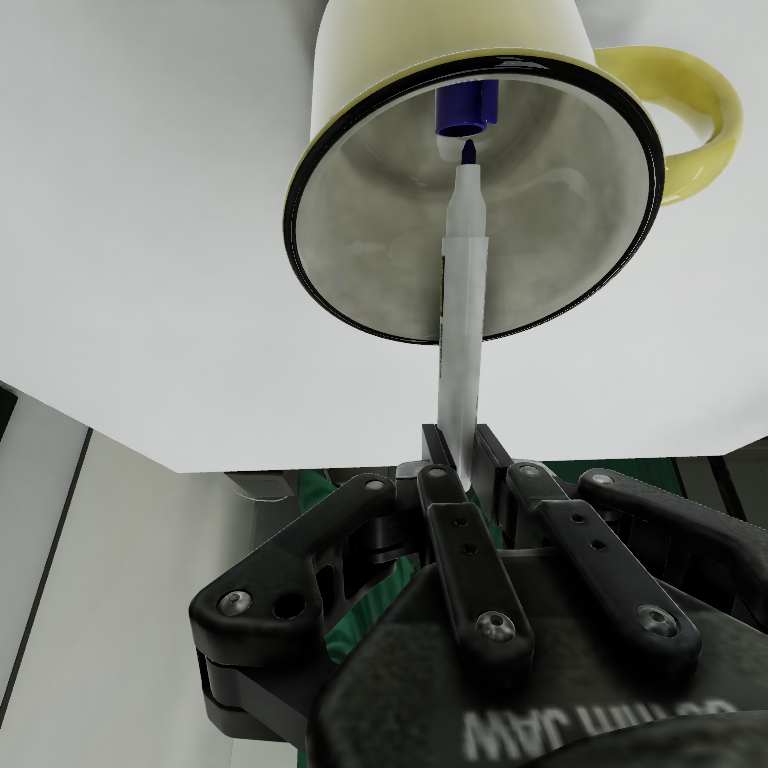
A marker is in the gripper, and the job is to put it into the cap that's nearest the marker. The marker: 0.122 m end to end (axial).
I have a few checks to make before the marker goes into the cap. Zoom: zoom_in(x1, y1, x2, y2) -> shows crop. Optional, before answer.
zoom_in(380, 90, 540, 250)
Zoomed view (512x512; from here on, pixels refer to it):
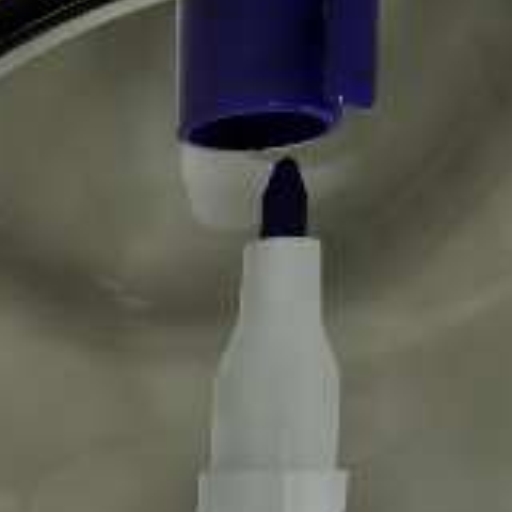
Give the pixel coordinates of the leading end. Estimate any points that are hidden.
(286, 156)
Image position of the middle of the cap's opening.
(257, 131)
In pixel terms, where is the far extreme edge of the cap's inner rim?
(258, 149)
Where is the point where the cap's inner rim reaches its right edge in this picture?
(328, 126)
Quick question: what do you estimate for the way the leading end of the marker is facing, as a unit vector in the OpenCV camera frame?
[-0.01, -0.95, -0.32]
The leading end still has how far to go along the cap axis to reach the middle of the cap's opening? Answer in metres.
0.002 m
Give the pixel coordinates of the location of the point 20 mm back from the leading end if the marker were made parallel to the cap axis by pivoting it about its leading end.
(279, 381)
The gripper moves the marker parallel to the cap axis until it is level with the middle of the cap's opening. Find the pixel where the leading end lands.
(287, 128)
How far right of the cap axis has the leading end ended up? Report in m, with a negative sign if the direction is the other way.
0.003
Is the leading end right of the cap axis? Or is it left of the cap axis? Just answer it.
right
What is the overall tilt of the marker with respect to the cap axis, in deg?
2
